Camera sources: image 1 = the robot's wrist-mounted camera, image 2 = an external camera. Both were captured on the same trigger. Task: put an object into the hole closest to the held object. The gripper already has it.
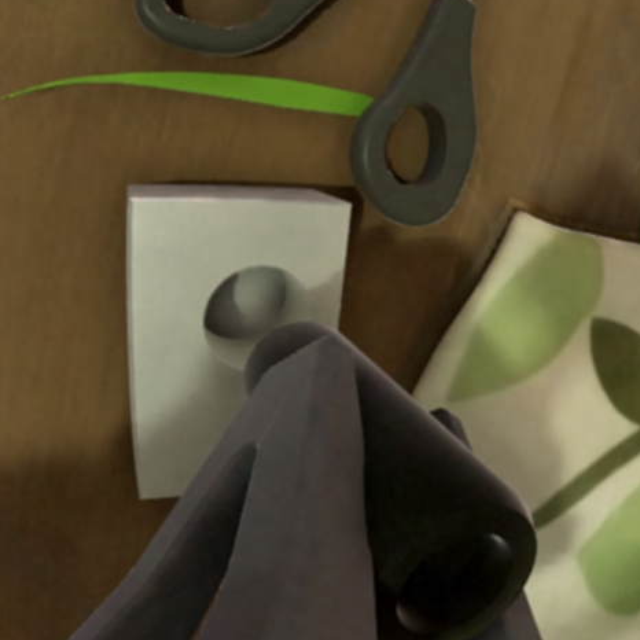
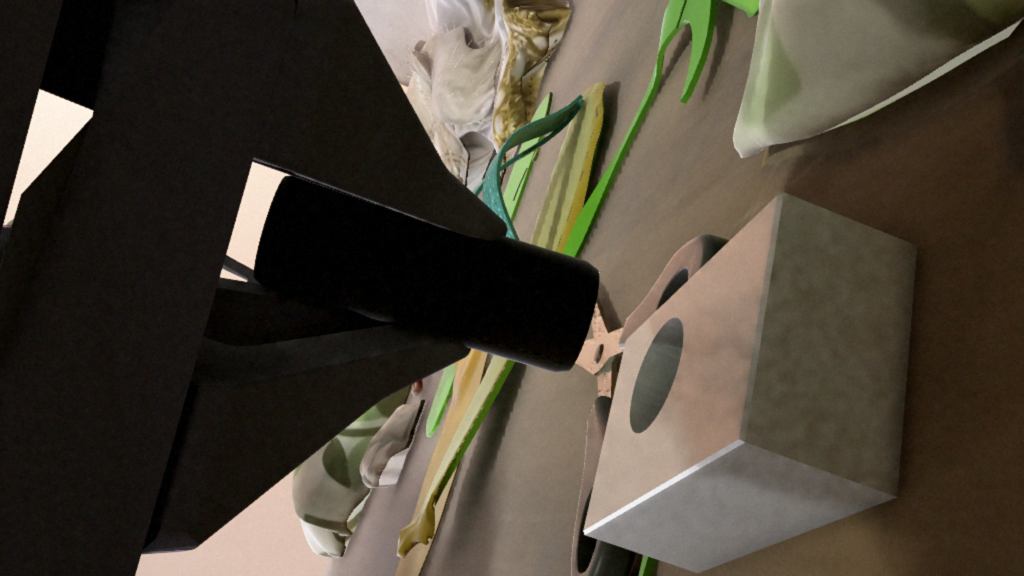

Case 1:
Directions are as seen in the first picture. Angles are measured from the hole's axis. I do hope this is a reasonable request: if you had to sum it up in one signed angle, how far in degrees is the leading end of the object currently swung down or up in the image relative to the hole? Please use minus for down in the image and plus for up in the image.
-4°
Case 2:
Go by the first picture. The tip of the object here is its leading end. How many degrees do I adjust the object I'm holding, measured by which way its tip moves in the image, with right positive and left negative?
-2°
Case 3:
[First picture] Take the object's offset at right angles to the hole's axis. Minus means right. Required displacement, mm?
3 mm
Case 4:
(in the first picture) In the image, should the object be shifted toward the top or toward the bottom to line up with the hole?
Toward the top
